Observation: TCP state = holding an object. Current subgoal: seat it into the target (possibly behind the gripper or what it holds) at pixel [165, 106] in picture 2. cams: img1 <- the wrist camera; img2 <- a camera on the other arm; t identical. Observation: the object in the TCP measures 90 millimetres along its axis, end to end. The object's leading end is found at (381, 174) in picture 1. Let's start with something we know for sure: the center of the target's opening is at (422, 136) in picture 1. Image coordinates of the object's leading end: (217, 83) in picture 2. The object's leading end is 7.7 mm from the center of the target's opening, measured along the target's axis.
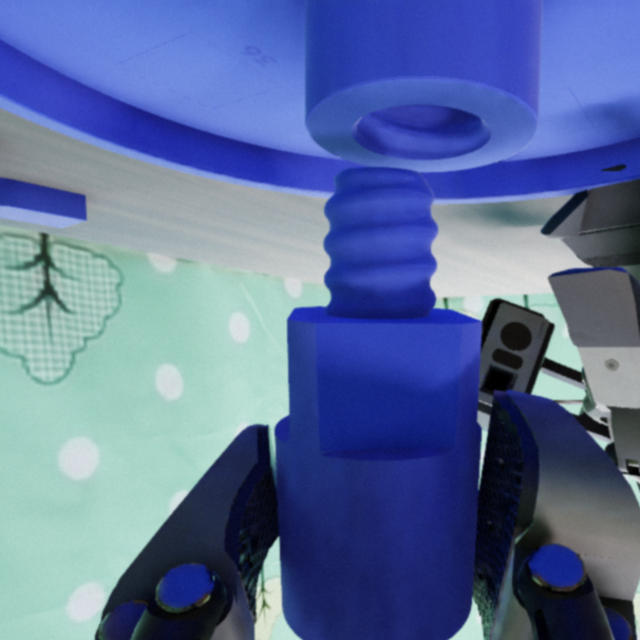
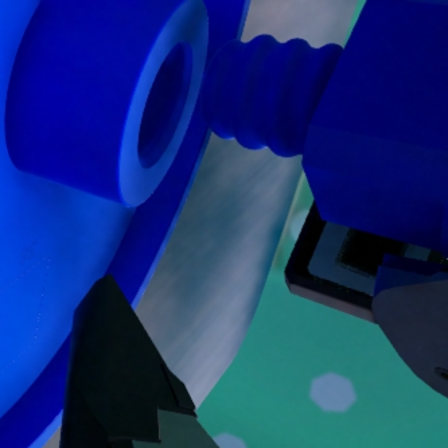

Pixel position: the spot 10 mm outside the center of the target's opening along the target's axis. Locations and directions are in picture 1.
(421, 190)
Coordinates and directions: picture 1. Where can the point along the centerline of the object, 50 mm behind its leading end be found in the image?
(379, 427)
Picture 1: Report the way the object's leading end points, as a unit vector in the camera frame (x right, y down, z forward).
[0.02, -0.97, -0.25]
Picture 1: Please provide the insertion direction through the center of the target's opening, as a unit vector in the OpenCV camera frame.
[0.02, -1.00, -0.10]
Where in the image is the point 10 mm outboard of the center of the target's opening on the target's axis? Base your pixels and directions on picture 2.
(212, 119)
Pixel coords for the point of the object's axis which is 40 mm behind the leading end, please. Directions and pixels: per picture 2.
(431, 124)
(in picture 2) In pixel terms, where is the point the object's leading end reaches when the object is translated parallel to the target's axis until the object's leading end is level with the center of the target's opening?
(181, 74)
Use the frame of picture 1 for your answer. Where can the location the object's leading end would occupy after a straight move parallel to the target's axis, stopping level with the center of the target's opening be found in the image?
(381, 131)
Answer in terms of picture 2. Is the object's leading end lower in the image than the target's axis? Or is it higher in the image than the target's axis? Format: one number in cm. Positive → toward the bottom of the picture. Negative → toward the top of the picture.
-0.69
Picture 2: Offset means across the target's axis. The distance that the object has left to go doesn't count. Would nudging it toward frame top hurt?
Yes
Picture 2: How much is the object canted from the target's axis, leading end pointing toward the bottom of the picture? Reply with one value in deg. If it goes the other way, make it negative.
2.7
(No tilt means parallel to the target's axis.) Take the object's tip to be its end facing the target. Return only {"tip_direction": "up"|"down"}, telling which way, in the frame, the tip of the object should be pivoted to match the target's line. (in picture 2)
{"tip_direction": "up"}
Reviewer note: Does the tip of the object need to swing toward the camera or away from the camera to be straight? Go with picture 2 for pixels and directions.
The tip needs to swing 8.6° toward the camera.
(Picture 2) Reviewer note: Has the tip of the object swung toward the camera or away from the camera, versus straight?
The tip has swung 8.6° away from the camera.
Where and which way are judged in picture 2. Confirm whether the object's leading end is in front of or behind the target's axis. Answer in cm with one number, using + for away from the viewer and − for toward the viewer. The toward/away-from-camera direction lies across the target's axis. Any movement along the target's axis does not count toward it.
0.40
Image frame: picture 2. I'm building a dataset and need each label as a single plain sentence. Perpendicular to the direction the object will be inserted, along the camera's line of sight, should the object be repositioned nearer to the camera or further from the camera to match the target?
It should be repositioned nearer to the camera.
